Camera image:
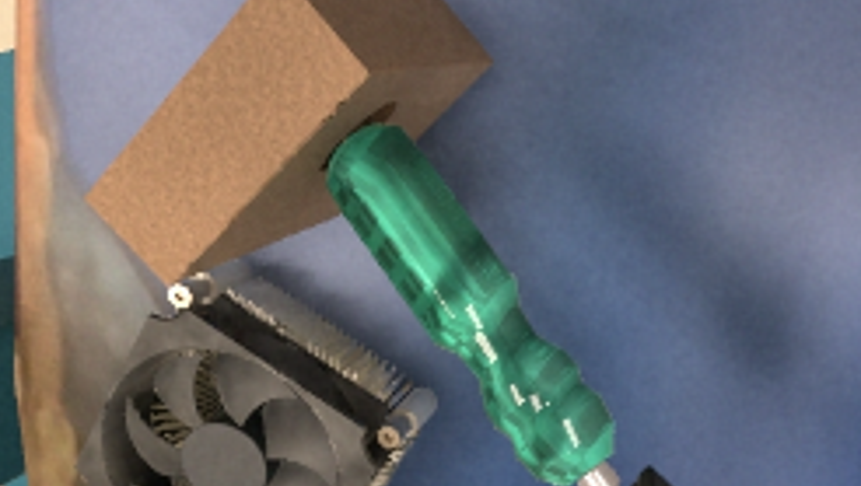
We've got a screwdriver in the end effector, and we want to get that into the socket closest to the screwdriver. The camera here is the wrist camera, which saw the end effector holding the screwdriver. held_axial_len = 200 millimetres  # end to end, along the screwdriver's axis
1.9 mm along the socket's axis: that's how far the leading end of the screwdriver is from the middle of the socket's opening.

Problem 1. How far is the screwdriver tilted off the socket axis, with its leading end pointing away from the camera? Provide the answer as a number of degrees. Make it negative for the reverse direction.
14

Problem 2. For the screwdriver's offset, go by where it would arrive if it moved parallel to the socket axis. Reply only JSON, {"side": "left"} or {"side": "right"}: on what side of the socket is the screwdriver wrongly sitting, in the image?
{"side": "left"}

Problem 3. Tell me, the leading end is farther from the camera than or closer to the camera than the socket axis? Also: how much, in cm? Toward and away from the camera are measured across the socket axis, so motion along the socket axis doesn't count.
Hard to tell from this view: somewhere between 1.10 cm closer and 0.60 cm farther. A closer look or another angle would help.

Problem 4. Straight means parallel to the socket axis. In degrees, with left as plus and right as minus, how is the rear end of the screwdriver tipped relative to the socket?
+4°
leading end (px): [355, 147]
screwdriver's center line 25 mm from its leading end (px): [415, 227]
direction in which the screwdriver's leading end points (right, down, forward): [-0.60, -0.79, 0.08]
